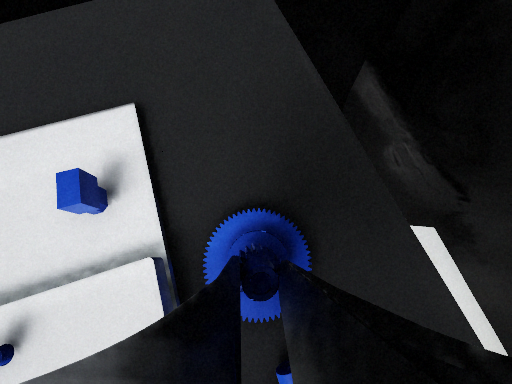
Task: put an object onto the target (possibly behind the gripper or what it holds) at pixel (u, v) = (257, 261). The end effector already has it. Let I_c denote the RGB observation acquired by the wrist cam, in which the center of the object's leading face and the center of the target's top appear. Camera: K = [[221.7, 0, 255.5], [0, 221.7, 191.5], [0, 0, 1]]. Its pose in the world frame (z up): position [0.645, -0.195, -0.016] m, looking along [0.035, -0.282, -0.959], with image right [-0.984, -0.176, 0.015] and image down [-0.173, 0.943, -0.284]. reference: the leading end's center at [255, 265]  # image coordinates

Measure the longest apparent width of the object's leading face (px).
45

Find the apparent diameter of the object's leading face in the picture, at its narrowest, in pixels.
43

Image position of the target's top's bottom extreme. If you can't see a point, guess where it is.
[257, 296]

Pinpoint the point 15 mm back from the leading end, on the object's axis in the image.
[259, 278]

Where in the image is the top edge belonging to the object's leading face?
[256, 243]

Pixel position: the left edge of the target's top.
[226, 261]

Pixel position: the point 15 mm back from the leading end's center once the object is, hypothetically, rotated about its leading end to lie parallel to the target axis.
[256, 266]

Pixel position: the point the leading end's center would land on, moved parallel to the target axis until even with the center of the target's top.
[255, 264]

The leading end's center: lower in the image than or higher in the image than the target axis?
Lower

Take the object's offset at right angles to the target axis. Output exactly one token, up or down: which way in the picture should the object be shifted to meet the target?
up

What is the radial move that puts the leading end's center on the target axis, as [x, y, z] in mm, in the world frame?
[-0.9, -1.6, 0.0]

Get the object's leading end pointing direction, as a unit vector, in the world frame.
[0.14, -0.30, -0.94]

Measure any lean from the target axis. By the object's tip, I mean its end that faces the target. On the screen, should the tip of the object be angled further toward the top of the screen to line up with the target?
No

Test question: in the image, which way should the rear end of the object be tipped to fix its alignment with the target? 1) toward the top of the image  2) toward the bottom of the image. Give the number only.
1

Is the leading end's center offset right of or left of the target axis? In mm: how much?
1 mm left

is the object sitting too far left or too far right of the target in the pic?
too far left
